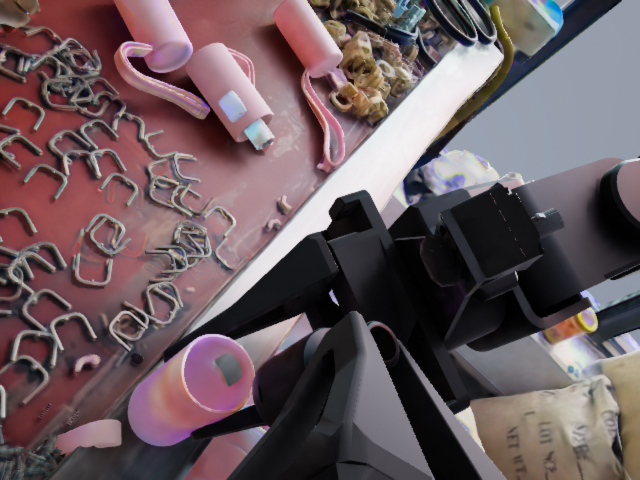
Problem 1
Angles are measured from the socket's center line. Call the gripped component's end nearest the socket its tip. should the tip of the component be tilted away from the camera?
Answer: yes

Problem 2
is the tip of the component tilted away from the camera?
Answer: no

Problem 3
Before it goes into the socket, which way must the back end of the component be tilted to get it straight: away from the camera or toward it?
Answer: The back end must be tilted 2° toward the camera.

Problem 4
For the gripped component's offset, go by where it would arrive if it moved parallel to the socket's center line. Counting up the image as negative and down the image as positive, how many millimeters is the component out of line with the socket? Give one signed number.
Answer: +19.0 mm

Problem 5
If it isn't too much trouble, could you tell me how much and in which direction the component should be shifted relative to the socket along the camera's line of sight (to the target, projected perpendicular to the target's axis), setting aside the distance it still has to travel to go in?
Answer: 5.7 mm toward the camera

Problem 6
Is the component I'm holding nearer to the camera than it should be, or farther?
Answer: It's farther than it should be.

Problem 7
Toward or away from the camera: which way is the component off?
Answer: Away from the camera
